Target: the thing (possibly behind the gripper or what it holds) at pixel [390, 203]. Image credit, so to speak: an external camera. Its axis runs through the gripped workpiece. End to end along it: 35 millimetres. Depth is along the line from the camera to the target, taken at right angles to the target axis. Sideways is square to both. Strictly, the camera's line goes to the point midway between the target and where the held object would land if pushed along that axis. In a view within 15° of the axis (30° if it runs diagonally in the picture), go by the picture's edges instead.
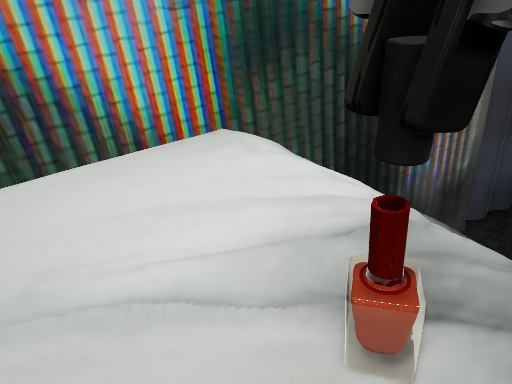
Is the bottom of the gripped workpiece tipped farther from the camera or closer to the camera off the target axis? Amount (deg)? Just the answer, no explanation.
1 deg farther
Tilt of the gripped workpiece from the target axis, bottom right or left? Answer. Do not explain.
Left
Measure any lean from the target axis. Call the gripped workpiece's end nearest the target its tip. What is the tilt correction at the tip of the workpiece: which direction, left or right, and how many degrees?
Right, 3°
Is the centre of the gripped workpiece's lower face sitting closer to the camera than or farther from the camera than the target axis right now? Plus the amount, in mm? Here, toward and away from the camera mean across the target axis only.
5 mm farther
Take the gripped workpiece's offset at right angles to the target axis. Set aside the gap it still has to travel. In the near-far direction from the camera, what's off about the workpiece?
It's too far from the camera.
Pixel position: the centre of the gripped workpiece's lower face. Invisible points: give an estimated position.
[400, 155]
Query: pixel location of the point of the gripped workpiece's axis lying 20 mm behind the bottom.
[411, 92]
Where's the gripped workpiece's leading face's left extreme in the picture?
[373, 153]
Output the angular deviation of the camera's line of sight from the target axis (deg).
60
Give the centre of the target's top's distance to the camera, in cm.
12.2 cm
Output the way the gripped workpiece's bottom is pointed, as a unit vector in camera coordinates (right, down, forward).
[0.06, 0.87, 0.49]
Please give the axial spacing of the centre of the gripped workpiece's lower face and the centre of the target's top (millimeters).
15
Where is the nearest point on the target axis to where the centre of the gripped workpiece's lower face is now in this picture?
[394, 161]
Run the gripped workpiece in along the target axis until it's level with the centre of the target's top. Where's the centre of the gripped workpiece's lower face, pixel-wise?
[396, 196]
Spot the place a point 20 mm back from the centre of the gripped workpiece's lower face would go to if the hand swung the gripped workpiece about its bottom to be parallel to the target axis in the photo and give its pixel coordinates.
[406, 92]
